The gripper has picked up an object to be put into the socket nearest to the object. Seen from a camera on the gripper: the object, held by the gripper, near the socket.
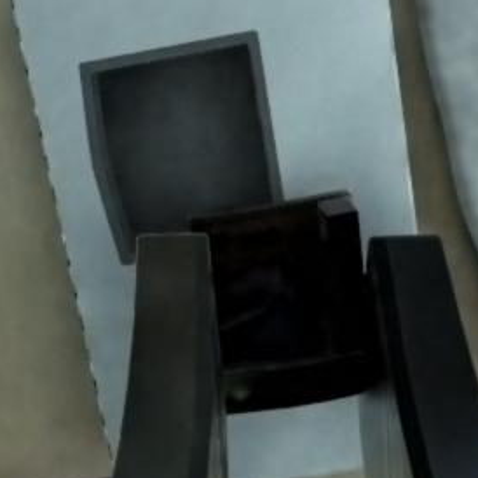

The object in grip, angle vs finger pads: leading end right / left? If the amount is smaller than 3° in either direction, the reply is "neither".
left
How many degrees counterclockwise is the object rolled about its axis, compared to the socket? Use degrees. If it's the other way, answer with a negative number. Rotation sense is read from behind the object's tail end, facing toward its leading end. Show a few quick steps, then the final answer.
Across its leading end, its midline runs from x=195, y=305 to x=358, y=281
Matched to the socket, that would run from x=195, y=307 to x=357, y=278
So it's rolled about 2° clockwise
Answer: -2
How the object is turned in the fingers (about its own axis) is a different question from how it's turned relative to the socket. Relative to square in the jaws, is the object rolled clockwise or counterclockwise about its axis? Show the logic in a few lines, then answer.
Across its leading end, its midline runs from x=195, y=305 to x=358, y=281
Square in the fingers, that would run from x=194, y=296 to x=358, y=289
So it's rolled about 6° counterclockwise
Answer: counterclockwise
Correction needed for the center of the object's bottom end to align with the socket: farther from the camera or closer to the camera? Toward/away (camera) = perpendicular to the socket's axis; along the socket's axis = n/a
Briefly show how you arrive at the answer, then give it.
Leading end at x=277, y=293, socket at x=183, y=151
Gap along the axis ≈ 12.7 mm
Pushed straight in, it lands at x=268, y=251
Its miss has a component of 108.5 px farther from the camera
Scale that way ≈ 8.2 px/mm
Offset = 108.5 / 8.2 = 13.2 mm
Answer: closer
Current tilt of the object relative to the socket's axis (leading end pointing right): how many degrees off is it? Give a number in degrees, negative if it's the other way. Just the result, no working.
-1
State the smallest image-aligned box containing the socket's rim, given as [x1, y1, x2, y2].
[83, 43, 278, 255]
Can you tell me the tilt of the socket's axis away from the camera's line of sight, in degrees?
14
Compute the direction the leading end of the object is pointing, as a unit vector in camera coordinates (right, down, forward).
[-0.10, -0.23, 0.97]
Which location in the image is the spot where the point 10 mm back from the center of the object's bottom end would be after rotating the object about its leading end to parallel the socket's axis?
x=285, y=333
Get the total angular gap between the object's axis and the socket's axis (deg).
1
